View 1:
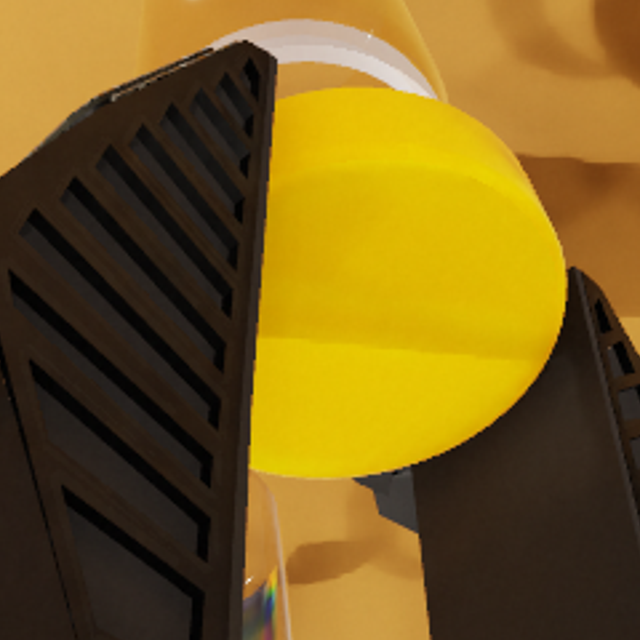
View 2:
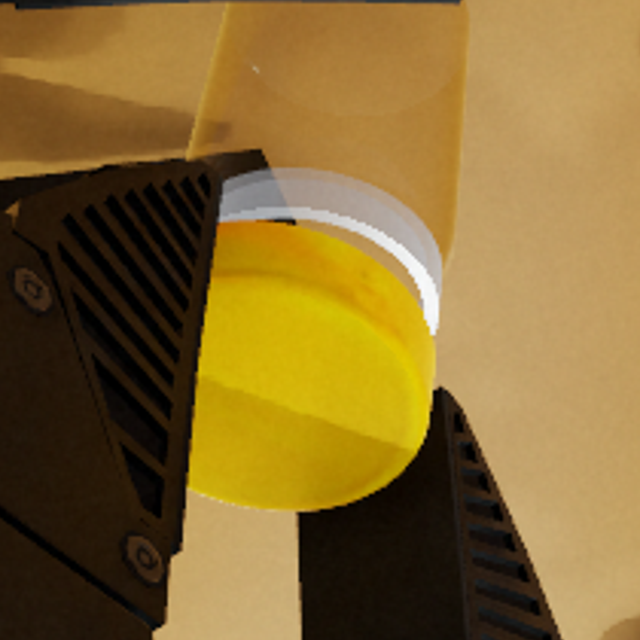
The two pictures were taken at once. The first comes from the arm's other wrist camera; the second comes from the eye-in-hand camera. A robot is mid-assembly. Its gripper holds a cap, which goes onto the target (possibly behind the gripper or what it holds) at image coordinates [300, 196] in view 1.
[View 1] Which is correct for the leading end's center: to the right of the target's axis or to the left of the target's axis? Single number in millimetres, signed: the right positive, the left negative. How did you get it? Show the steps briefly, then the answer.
Leading end at (336, 253), target at (300, 196)
Gap along the axis ≈ 9.1 mm
Pushed straight on, it lands at (326, 208)
Its miss has a component of 23.4 px to the right
Scale that way ≈ 8.64 px/mm
Offset = 23.4 / 8.64 = 2.7 mm
Final answer: 2.7
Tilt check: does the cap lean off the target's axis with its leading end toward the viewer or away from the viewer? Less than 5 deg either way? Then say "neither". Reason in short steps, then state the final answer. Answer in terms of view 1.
Leading end at (336, 253)
10 mm back along its center line: (352, 319)
If it were straight, that would be at (348, 310)
The difference has a component of 9.9 px away from the viewer
At about 8.26 px/mm, that's 9.9 / 8.26 = 1.2 mm
Its rear end leans asin(1.2 / 10) = 7° that way, so its leading end points toward the viewer
Final answer: toward
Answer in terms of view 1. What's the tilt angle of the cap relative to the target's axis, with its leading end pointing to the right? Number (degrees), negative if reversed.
-1
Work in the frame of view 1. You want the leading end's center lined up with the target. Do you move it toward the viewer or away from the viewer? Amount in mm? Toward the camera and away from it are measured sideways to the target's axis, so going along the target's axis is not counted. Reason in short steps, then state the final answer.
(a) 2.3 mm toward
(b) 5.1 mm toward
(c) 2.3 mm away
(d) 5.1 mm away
View 1: leading end at (336, 253), target at (300, 196)
View 2: leading end at (271, 343), target at (301, 303)
Let g be the gap along the axis, d the offset away from view 1's camera, and s the offset to the right in view 1
s ≈ 2.7 mm
In view 1 it looks 6.6 mm out along the axis: 0.52 g + 0.85 d - 0.02 s = 6.6
In view 2 it looks 5.8 mm out along the axis: 0.76 g - 0.63 d + 0.11 s = 5.8
Solving: g = 9.1 mm, d = 2.3 mm
Final answer: a
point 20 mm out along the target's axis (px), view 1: (319, 303)
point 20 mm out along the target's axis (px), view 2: (281, 420)
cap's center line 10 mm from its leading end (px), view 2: (258, 396)
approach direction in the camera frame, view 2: [0.13, -0.80, 0.59]
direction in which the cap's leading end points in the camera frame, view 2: [0.16, -0.72, 0.68]
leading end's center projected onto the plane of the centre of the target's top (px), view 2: (280, 292)
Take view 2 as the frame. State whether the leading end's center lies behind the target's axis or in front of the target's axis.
in front
